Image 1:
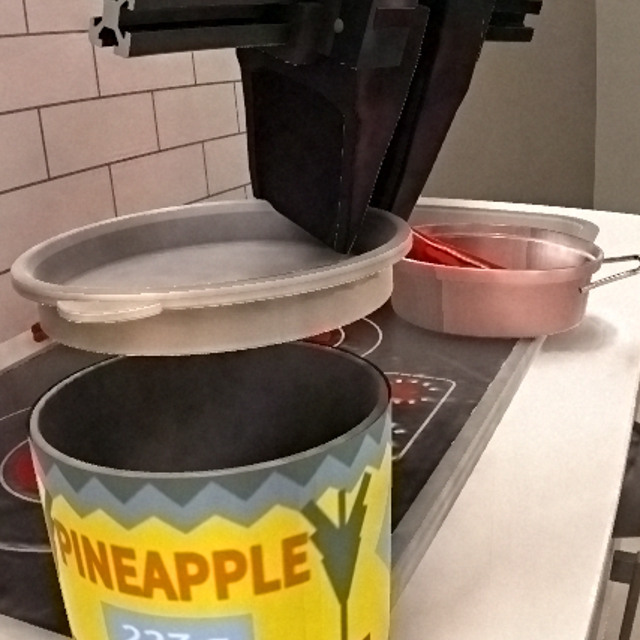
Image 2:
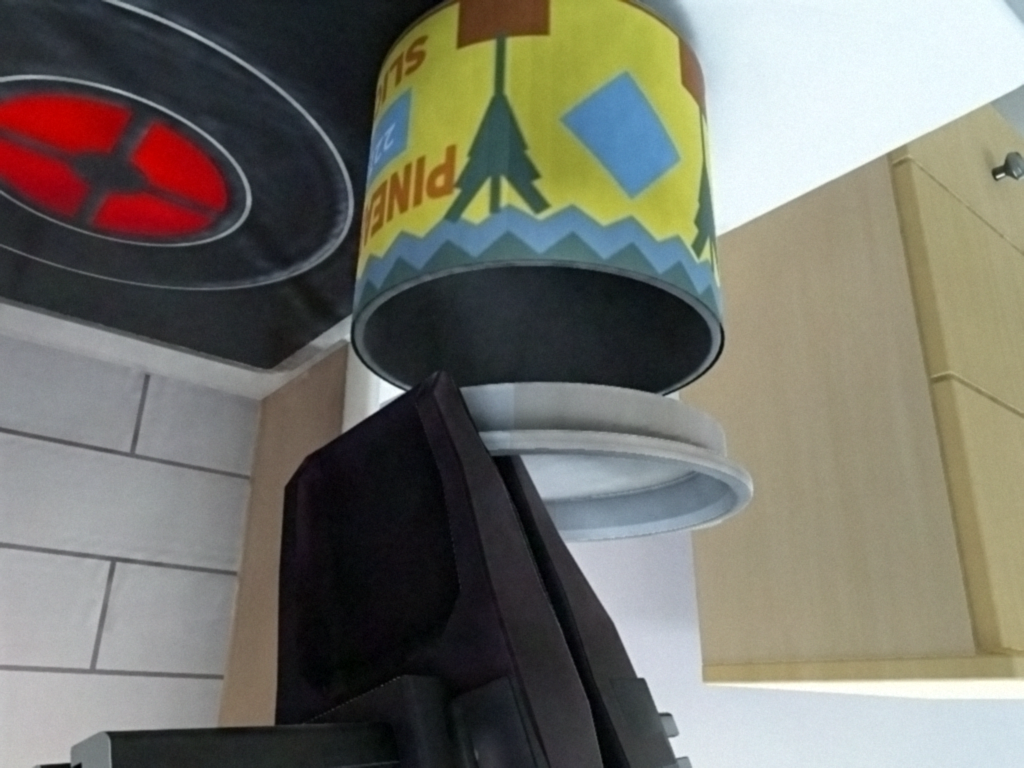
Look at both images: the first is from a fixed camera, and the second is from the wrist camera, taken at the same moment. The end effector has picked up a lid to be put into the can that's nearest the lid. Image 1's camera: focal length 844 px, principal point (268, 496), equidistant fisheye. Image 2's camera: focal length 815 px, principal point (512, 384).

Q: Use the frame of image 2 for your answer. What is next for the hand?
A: Shift the lid 0.7 mm left and 2.8 mm to the far side. Then push it straight in.
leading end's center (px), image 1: (215, 293)
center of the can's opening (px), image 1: (207, 393)
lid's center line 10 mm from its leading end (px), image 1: (209, 235)
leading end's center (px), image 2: (539, 446)
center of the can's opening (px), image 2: (536, 353)
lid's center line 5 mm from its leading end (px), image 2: (539, 476)
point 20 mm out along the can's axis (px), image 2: (534, 465)
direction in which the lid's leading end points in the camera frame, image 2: [0.01, -0.93, 0.36]
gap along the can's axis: 17.6 mm
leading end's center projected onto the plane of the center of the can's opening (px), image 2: (540, 346)
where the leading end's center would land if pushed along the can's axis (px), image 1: (224, 392)

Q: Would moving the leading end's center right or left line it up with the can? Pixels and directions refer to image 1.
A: left

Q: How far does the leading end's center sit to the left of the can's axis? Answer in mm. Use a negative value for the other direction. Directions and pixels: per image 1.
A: -2.9
